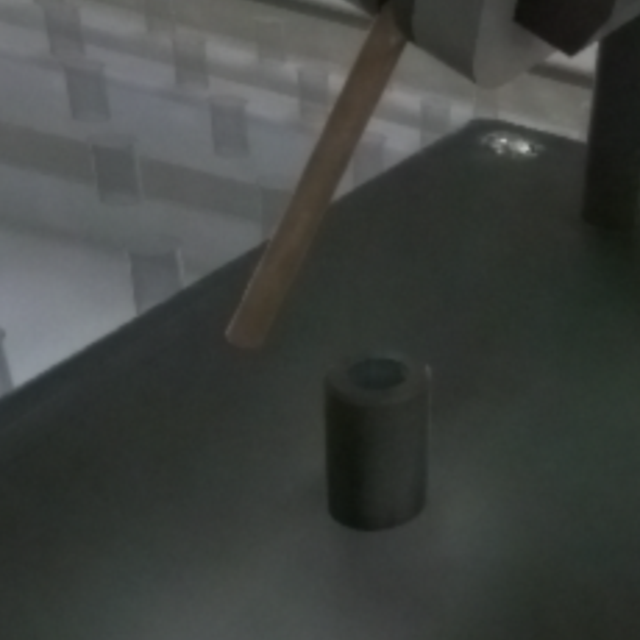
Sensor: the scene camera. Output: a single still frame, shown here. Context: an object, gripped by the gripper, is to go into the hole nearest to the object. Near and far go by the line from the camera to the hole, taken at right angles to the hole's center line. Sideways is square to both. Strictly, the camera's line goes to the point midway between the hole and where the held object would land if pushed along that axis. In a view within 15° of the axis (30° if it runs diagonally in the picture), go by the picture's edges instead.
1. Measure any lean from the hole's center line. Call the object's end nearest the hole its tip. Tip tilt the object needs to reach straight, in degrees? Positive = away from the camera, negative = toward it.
+2.7°

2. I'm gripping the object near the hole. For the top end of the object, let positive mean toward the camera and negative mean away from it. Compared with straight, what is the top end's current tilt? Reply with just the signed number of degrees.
-2.7

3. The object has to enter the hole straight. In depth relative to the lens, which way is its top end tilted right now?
Away from the lens

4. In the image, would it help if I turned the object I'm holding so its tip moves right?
Yes

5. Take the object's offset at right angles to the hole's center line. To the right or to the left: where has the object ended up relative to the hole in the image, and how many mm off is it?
To the left, 9.3 mm

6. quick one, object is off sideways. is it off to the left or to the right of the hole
to the left

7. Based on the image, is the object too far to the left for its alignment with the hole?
Yes
